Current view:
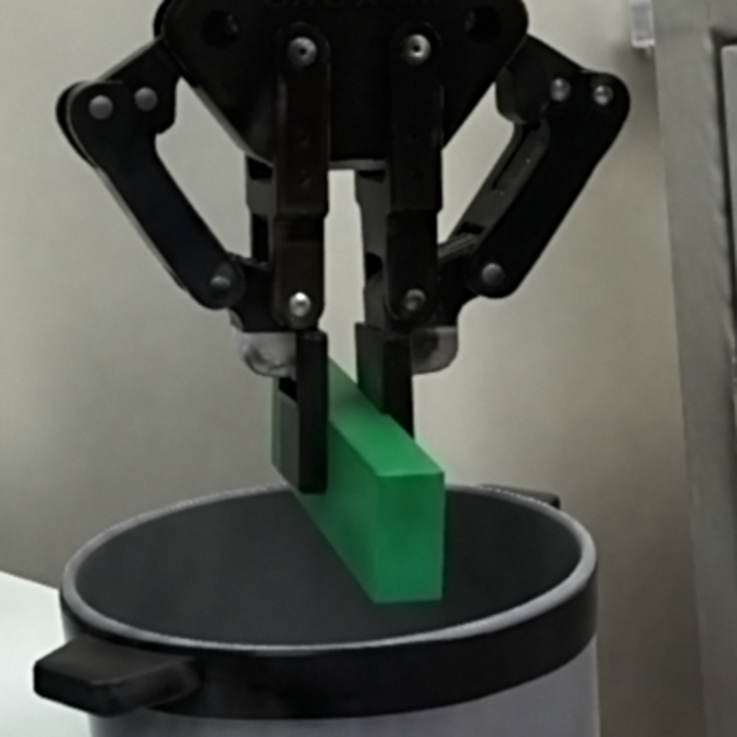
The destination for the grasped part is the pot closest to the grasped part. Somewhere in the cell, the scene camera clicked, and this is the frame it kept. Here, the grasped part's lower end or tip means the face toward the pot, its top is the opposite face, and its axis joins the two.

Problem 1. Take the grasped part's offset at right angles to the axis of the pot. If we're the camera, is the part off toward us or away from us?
toward us
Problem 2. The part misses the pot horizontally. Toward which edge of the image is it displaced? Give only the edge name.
right
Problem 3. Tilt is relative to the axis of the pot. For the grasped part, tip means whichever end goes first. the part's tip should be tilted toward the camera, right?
yes
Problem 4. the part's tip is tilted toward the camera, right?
no
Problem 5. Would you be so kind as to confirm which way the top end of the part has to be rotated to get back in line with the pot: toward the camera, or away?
Away
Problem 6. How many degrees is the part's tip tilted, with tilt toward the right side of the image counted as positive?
-6°
